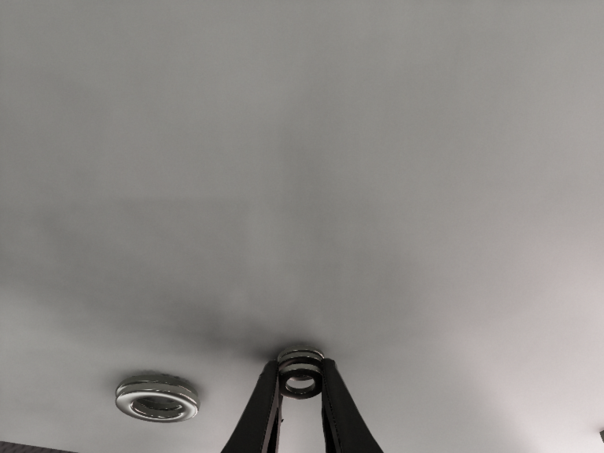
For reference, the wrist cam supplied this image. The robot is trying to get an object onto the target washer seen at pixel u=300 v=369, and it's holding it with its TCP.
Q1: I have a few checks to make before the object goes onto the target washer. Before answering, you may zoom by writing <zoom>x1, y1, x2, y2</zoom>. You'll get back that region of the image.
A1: <zoom>250, 320, 350, 420</zoom>
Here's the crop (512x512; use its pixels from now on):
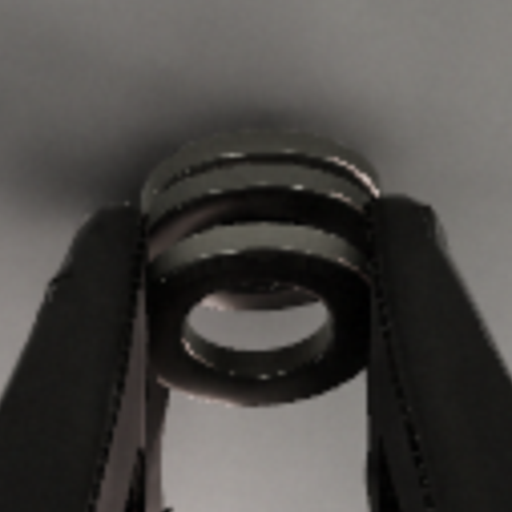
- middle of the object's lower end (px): [257, 305]
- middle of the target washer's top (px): [260, 255]
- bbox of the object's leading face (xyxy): [126, 220, 387, 382]
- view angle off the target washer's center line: 64°
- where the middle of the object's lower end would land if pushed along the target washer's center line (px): [256, 243]
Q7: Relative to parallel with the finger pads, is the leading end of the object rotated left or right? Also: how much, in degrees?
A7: Unclear from this view: probably between 5° left and 30° right. A closer look or another angle would help.
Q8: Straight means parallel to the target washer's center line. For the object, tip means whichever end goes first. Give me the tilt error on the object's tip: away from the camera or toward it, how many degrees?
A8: Away from the camera, 7°
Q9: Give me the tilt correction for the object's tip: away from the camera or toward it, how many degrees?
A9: Toward the camera, 7°
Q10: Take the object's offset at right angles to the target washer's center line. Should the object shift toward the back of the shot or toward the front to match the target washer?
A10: Toward the back
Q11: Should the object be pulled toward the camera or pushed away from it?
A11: pushed
